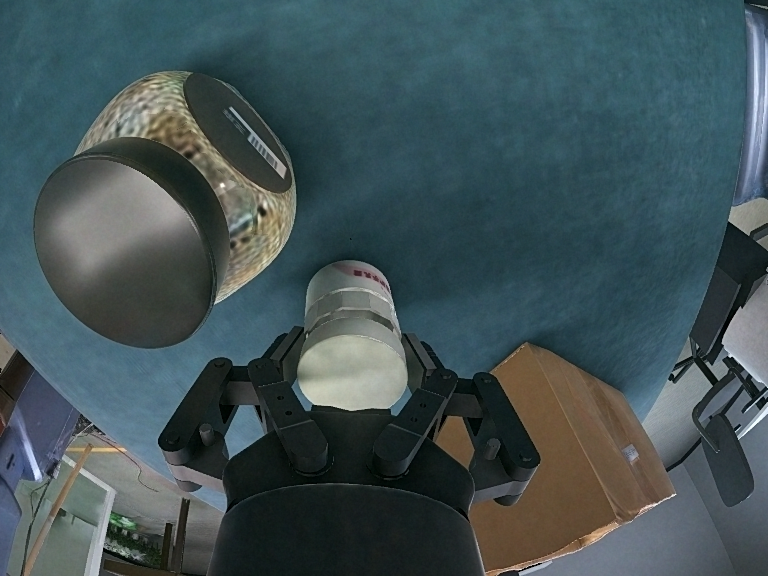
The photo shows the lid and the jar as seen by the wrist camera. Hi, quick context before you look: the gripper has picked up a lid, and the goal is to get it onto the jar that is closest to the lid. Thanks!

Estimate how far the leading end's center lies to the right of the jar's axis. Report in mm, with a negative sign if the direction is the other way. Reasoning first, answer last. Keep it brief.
Leading end at (353, 360), jar at (352, 345)
Gap along the axis ≈ 6.8 mm
Pushed straight on, it lands at (352, 350)
Its miss has a component of 0.6 px to the left
Scale that way ≈ 1.9 px/mm
Offset = 0.6 / 1.9 = 0.3 mm
=> -0.3

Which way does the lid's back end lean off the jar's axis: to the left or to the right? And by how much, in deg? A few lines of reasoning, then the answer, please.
Leading end at (353, 360)
10 mm back along its center line: (352, 372)
If it were straight, that would be at (354, 374)
The difference has a component of 1.7 px to the left
At about 2.02 px/mm, that's 1.7 / 2.02 = 0.8 mm
Its back end leans asin(0.8 / 10) = 5° that way, so its leading end points to the right
=> left, 5°

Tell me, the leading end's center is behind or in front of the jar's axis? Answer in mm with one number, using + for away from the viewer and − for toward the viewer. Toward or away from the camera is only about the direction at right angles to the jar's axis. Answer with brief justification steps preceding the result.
Leading end at (353, 360), jar at (352, 345)
Gap along the axis ≈ 6.8 mm
Pushed straight on, it lands at (352, 350)
Its miss has a component of 5.8 px away from the viewer
Scale that way ≈ 1.33 px/mm
Offset = 5.8 / 1.33 = 4.4 mm
=> +4.4

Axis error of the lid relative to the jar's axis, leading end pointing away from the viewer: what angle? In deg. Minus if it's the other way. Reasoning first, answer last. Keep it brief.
Leading end at (353, 360)
10 mm back along its center line: (352, 372)
If it were straight, that would be at (354, 374)
The difference has a component of 1.9 px toward the viewer
At about 1.29 px/mm, that's 1.9 / 1.29 = 1.5 mm
Its back end leans asin(1.5 / 10) = 9° that way, so its leading end points away from the viewer
=> +9
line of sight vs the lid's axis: 39°
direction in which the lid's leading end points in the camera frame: [-0.04, -0.46, 0.89]
